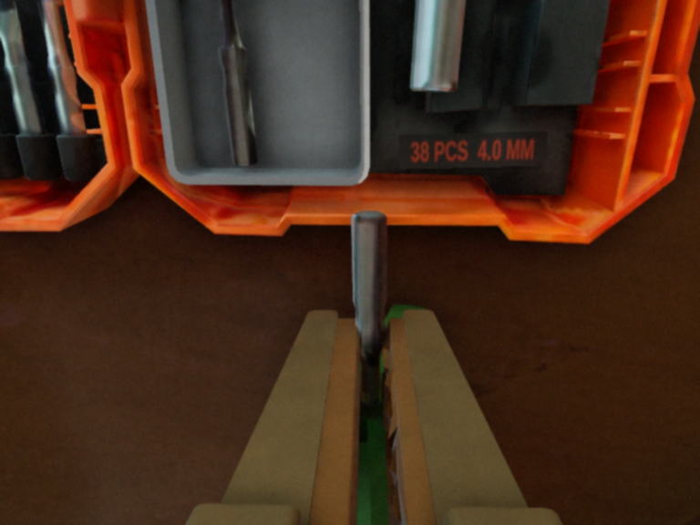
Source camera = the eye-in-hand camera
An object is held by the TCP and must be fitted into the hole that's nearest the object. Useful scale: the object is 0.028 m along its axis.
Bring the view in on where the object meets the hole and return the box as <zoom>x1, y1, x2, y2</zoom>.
<zoom>170, 185, 510, 525</zoom>
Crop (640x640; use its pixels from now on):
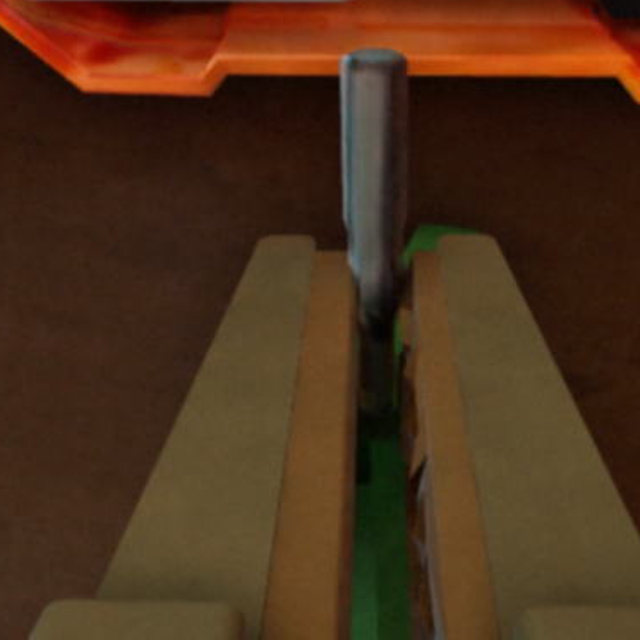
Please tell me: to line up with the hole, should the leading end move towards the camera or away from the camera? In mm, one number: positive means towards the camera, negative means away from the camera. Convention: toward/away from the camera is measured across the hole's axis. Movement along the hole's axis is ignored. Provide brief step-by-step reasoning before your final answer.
Leading end at (377, 407), hole at (350, 459)
Gap along the axis ≈ 2.4 mm
Pushed straight in, it lands at (377, 433)
Its miss has a component of 25.5 px away from the camera
Scale that way ≈ 8.85 px/mm
Offset = 25.5 / 8.85 = 2.9 mm
Answer: 2.9
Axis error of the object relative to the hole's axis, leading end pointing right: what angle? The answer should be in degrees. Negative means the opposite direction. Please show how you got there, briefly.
Leading end at (377, 407)
20 mm back along its center line: (374, 166)
If it were straight, that would be at (371, 167)
The difference has a component of 3.0 px right
At about 14.4 px/mm, that's 3.0 / 14.4 = 0.2 mm
Its back end leans asin(0.2 / 20) = 1° that way, so its leading end points left
Answer: -1
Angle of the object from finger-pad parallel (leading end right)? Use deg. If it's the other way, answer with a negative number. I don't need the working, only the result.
0
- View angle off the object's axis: 53 degrees
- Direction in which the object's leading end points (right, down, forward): [0.02, 0.94, 0.33]
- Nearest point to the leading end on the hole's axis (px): (349, 433)
